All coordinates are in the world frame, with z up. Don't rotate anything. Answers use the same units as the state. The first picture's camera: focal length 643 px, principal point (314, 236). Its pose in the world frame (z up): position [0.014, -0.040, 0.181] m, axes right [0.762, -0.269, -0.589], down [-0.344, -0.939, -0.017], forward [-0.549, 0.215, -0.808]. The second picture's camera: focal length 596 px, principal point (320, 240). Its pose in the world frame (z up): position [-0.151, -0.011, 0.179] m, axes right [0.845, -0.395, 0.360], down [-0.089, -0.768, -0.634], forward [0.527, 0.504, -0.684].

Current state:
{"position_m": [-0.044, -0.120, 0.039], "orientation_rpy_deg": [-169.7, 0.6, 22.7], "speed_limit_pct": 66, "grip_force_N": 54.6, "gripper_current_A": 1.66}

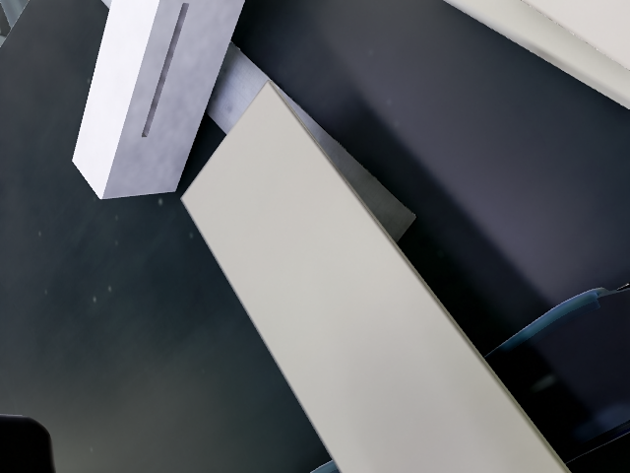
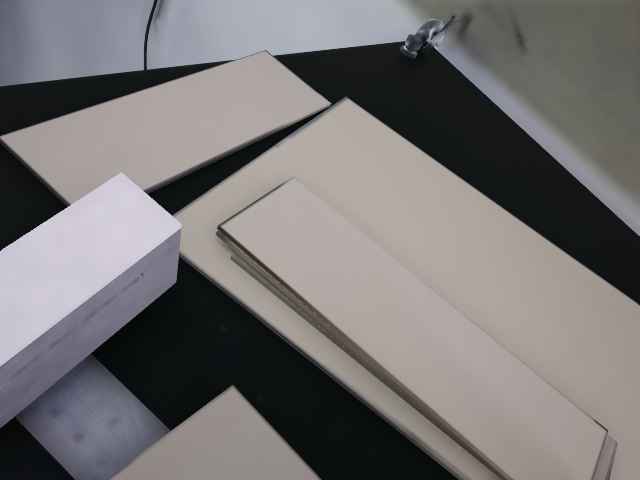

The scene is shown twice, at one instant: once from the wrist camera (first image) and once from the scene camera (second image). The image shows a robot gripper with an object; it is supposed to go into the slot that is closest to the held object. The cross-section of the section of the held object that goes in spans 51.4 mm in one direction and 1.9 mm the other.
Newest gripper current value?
1.66 A
